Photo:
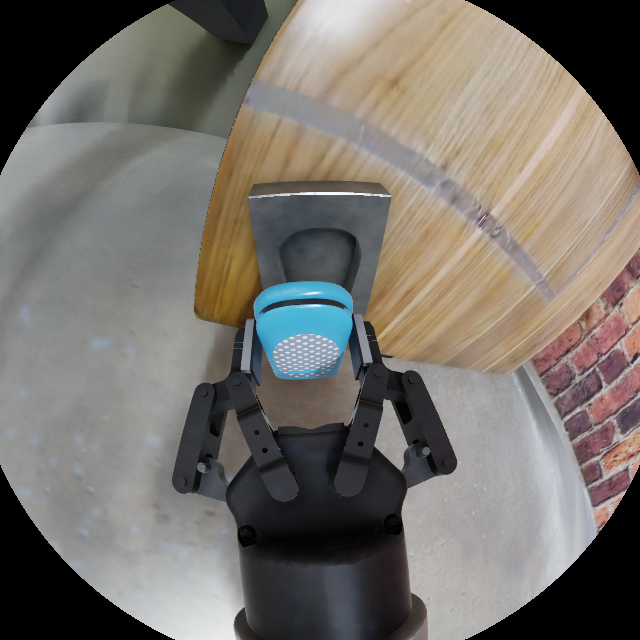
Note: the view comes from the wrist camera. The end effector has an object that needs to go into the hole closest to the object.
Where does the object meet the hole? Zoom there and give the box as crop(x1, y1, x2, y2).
crop(180, 160, 420, 400)
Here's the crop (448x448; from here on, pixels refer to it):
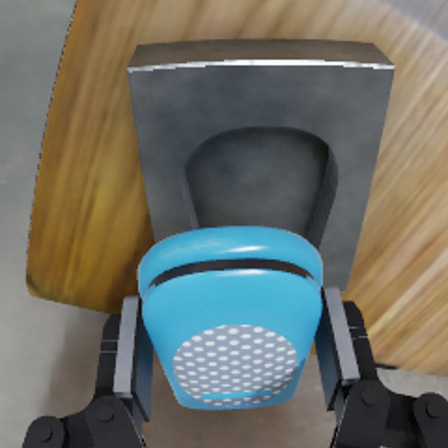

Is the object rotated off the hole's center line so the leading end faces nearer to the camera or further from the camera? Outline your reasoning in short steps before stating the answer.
Leading end at (230, 293)
20 mm back along its center line: (233, 346)
If it were straight, that would be at (234, 341)
The difference has a component of 6.1 px further from the camera
At about 1.79 px/mm, that's 6.1 / 1.79 = 3.4 mm
Its tail end leans asin(3.4 / 20) = 10° that way, so its leading end points nearer to the camera
=> nearer

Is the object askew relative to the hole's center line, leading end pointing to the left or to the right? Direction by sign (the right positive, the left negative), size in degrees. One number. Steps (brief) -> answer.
Leading end at (230, 293)
20 mm back along its center line: (233, 346)
If it were straight, that would be at (234, 341)
The difference has a component of 1.5 px to the left
At about 3.14 px/mm, that's 1.5 / 3.14 = 0.5 mm
Its tail end leans asin(0.5 / 20) = 1° that way, so its leading end points to the right
=> +1

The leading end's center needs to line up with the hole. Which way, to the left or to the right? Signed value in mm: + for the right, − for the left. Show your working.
Leading end at (230, 293), hole at (260, 210)
Gap along the axis ≈ 39.0 mm
Pushed straight in, it lands at (225, 220)
Its miss has a component of 35.7 px to the left
Scale that way ≈ 2.5 px/mm
Offset = 35.7 / 2.5 = 14.3 mm
=> +14.3

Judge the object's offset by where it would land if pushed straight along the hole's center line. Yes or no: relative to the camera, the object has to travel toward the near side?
Yes

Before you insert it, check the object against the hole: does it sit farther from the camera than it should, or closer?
Farther

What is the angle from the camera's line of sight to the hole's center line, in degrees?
39

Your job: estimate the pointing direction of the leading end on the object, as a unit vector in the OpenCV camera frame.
[-0.08, -0.86, 0.50]

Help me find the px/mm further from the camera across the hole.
1.9

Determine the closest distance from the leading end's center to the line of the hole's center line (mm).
14.6
